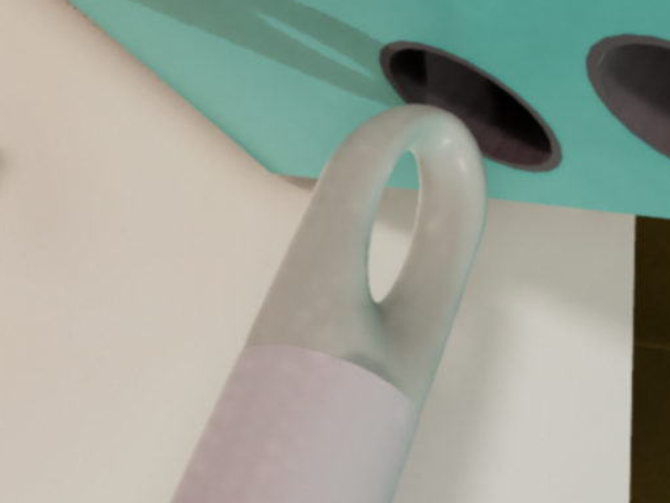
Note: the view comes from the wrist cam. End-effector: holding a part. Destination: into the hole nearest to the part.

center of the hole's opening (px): x=469, y=109
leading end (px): x=437, y=118
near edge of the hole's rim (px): x=490, y=79
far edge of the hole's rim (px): x=451, y=135
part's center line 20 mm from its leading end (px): x=351, y=335
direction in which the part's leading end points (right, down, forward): [0.23, -0.74, 0.63]
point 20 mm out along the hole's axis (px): x=332, y=318
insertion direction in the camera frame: [0.47, -0.76, 0.45]
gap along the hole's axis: 2.0 mm
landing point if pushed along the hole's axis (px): x=450, y=99
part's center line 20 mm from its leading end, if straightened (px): x=297, y=329

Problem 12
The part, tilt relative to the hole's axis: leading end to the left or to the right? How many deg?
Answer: 10° left

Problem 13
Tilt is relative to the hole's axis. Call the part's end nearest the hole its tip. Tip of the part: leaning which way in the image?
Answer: Left

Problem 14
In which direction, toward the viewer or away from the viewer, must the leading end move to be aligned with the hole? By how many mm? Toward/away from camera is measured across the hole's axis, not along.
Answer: 0.6 mm toward

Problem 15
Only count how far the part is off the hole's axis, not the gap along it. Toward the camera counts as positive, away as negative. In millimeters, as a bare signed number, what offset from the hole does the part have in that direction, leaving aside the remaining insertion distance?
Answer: -0.6

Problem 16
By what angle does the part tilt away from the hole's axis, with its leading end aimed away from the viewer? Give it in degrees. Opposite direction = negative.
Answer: +14

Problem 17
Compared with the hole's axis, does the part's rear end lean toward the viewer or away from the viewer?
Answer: toward
